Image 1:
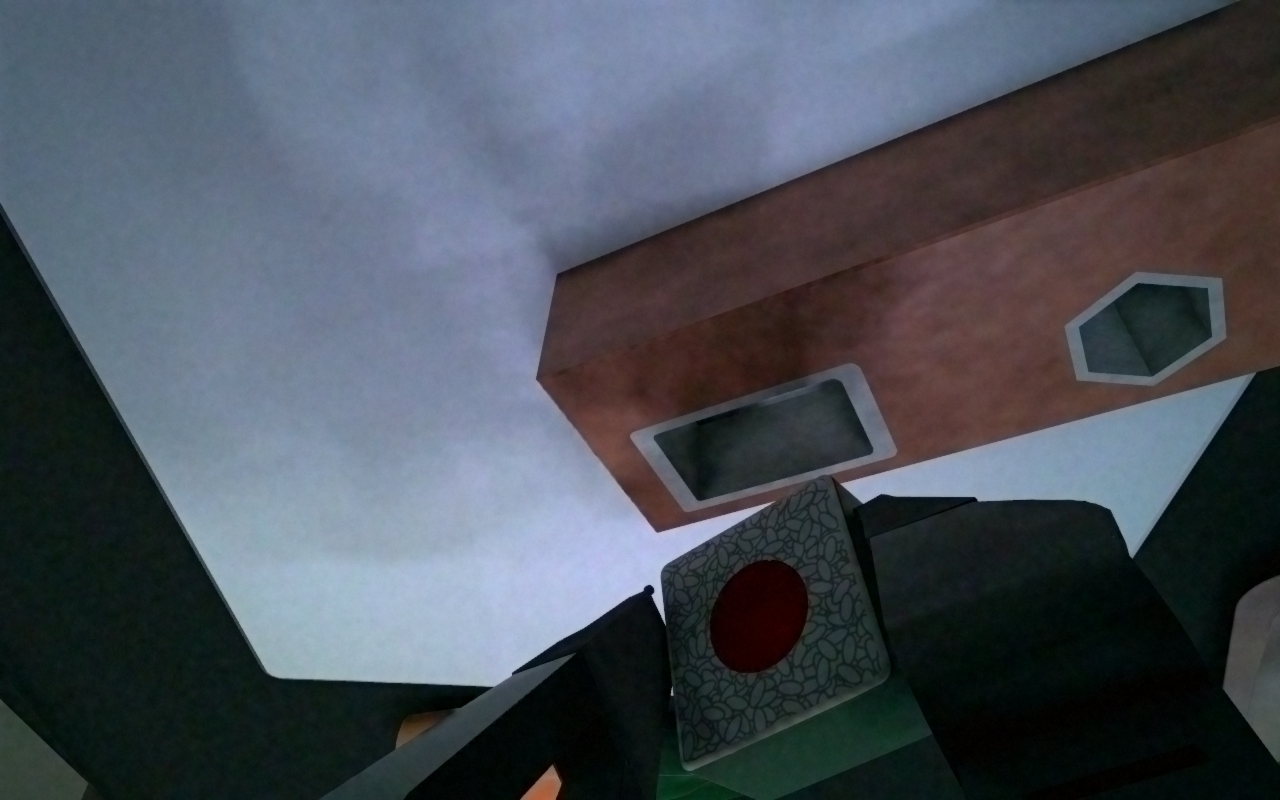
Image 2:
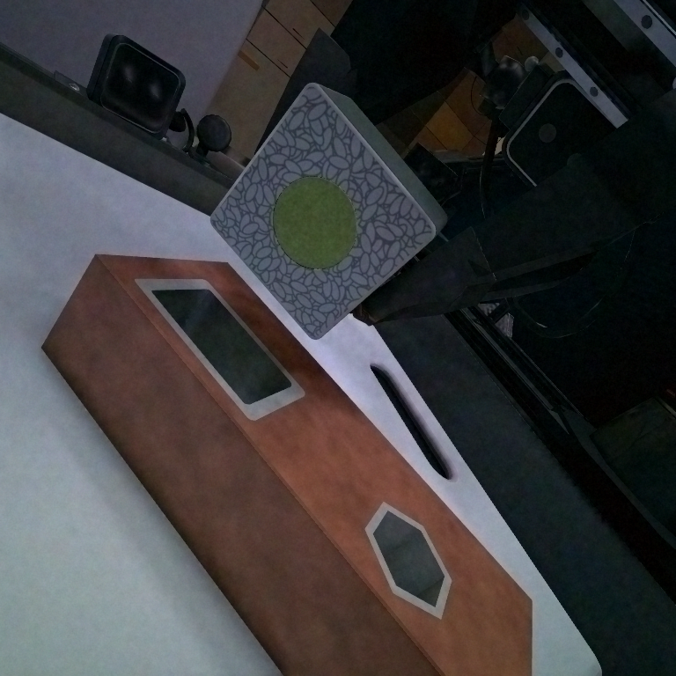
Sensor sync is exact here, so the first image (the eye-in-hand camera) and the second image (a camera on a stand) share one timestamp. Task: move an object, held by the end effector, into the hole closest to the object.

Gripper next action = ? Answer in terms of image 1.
Tilt the object's rear end 9° left and 2° to the near side, pivoting on its leading end. Roll it 13° clockwise, as seen from its rear end. Then guide it straight in.
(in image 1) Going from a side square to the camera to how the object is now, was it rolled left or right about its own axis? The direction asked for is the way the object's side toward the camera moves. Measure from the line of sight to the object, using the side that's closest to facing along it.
Left
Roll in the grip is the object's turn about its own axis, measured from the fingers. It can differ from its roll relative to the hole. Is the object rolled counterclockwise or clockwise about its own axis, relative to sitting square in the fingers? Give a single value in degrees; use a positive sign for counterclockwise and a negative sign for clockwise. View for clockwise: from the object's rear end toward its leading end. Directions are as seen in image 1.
11
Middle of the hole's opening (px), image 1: (763, 444)
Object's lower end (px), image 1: (770, 542)
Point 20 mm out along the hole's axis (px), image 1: (768, 524)
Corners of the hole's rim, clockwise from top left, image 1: (650, 435), (839, 376), (875, 453), (698, 502)
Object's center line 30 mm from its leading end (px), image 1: (812, 700)
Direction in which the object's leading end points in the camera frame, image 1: [-0.12, -0.70, 0.70]
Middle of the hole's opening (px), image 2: (225, 340)
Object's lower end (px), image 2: (279, 273)
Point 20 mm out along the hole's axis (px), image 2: (269, 285)
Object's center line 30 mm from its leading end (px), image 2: (366, 184)
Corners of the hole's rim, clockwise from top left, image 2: (149, 290), (209, 288), (293, 385), (246, 406)
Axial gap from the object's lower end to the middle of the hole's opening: 24.1 mm
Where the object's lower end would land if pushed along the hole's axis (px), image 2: (225, 340)
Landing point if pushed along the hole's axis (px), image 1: (763, 444)
